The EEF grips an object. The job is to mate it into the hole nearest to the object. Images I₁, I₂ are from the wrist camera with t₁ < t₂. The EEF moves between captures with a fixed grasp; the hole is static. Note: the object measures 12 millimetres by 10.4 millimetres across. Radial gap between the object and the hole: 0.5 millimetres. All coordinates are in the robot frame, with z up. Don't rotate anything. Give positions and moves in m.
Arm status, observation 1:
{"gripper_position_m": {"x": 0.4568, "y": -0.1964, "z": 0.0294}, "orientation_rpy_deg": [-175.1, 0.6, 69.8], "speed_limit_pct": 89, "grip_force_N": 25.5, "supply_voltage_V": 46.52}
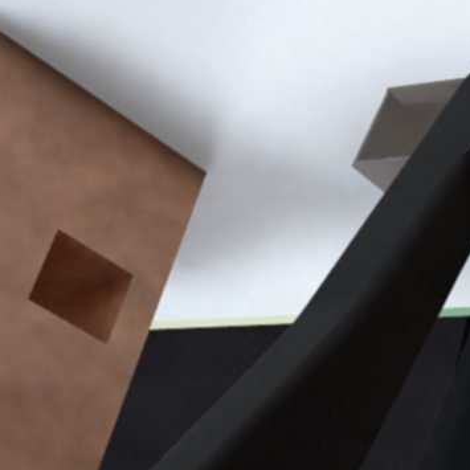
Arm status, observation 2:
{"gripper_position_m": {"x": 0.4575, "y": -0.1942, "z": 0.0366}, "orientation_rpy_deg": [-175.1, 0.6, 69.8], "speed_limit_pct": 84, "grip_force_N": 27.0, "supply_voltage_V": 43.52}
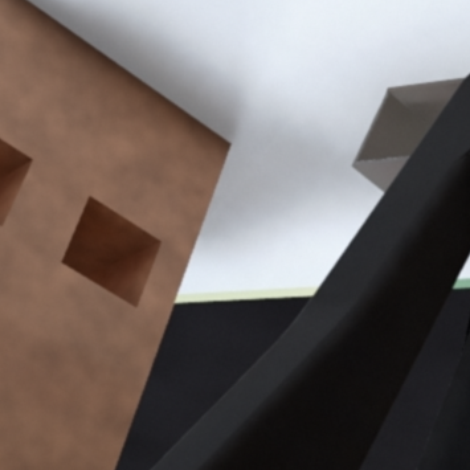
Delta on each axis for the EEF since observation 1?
{"x": 0.0007, "y": 0.0022, "z": 0.0072}
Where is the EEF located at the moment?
{"x": 0.4575, "y": -0.1942, "z": 0.0366}
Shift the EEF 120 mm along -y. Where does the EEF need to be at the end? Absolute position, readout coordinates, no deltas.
{"x": 0.4575, "y": -0.3142, "z": 0.0366}
